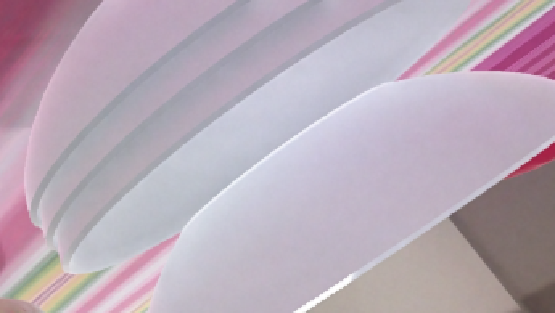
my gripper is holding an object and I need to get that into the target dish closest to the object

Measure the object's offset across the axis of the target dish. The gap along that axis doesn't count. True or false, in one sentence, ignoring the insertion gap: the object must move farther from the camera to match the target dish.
True, it must move farther from the camera.
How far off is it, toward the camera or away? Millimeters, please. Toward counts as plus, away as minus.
+4.3 mm
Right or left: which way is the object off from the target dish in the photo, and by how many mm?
Right, 0.7 mm
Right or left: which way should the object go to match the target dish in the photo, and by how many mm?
Left, 0.7 mm
